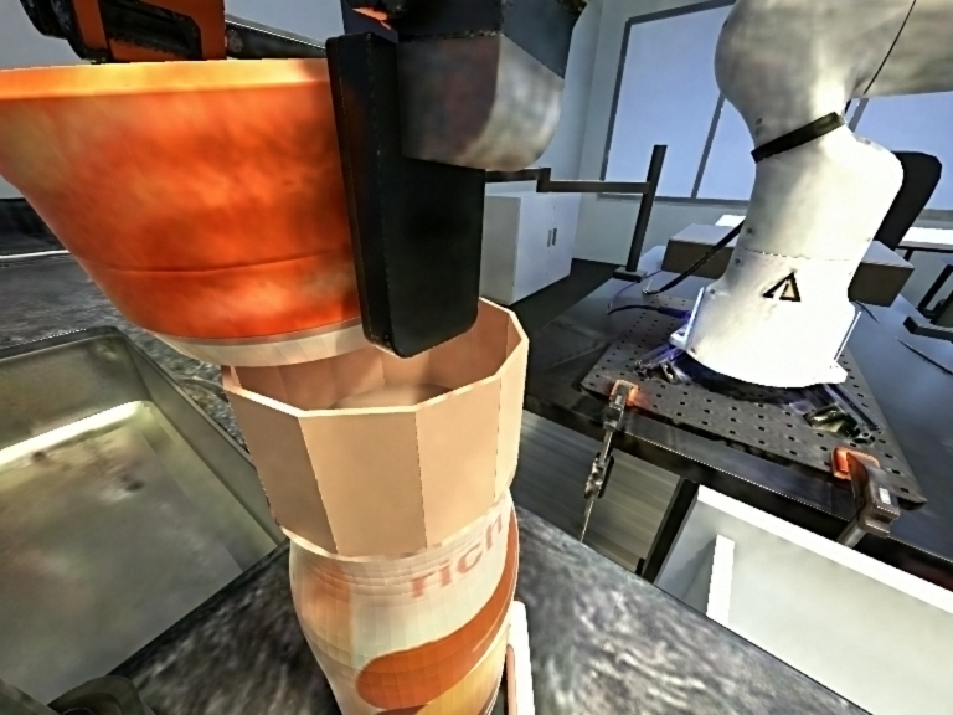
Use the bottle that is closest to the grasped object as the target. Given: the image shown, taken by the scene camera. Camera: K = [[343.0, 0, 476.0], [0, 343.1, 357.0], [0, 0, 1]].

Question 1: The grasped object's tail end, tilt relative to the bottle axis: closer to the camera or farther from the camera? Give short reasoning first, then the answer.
If it were straight, the grasped object would be seen about 75° from end-on
It's seen about 67° from end-on
Its tail end leans 75 - 67 = 8° closer to the camera, so its bottom points farther from the camera
So: closer

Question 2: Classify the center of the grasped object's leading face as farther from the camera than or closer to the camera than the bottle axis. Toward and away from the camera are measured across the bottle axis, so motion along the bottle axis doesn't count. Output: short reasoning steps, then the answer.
Bottom at (327, 279), bottle at (386, 328)
Gap along the axis ≈ 8.6 mm
Pushed straight on, it lands at (334, 312)
Its miss has a component of 21.6 px farther from the camera
Scale that way ≈ 1.52 px/mm
Offset = 21.6 / 1.52 = 14.2 mm
So: farther

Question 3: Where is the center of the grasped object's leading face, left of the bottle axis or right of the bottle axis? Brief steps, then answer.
Bottom at (327, 279), bottle at (386, 328)
Gap along the axis ≈ 8.6 mm
Pushed straight on, it lands at (334, 312)
Its miss has a component of 48.6 px left
Scale that way ≈ 4.35 px/mm
Offset = 48.6 / 4.35 = 11.2 mm
So: left

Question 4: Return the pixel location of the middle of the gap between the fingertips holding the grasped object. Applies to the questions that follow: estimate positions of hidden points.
(305, 316)

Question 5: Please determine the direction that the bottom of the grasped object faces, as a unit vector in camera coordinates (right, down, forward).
[0.04, 0.78, 0.62]

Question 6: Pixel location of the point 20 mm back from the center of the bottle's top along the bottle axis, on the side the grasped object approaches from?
(374, 237)

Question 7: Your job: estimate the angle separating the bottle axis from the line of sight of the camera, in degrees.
67°

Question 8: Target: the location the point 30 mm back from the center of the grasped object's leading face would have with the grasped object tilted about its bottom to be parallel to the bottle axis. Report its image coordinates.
(298, 131)

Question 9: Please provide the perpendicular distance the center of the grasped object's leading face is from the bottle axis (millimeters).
18.0 mm
